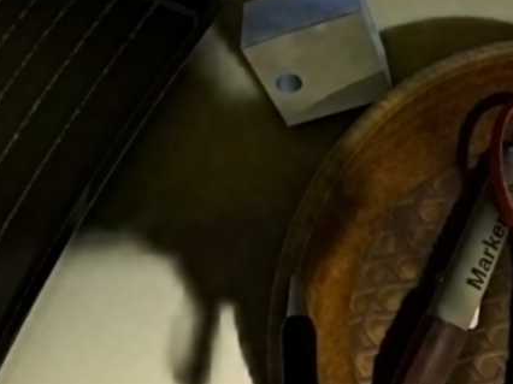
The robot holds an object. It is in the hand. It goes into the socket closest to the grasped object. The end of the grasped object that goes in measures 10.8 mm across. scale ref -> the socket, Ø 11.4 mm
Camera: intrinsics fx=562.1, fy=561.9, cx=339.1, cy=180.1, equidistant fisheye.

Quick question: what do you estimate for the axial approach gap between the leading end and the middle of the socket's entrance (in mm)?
95.2 mm
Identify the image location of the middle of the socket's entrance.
(289, 83)
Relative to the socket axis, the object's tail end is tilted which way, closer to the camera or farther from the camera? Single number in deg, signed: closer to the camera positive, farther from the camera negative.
4
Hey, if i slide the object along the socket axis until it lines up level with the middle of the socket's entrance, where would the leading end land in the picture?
(289, 71)
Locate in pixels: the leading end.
(296, 275)
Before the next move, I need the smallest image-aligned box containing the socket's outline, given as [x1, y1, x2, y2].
[275, 73, 302, 93]
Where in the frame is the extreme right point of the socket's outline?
(302, 83)
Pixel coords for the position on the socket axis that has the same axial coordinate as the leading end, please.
(295, 285)
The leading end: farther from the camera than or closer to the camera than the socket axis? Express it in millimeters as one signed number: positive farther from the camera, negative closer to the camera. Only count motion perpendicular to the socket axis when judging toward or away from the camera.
-7.2
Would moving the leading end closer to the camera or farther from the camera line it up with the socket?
Farther
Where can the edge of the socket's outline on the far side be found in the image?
(289, 93)
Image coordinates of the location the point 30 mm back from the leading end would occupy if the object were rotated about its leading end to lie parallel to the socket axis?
(301, 365)
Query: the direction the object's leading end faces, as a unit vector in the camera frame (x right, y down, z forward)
[-0.06, -0.76, 0.64]
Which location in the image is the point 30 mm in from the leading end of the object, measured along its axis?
(299, 363)
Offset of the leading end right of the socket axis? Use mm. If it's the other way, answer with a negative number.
0.4
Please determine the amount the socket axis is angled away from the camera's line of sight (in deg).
43°
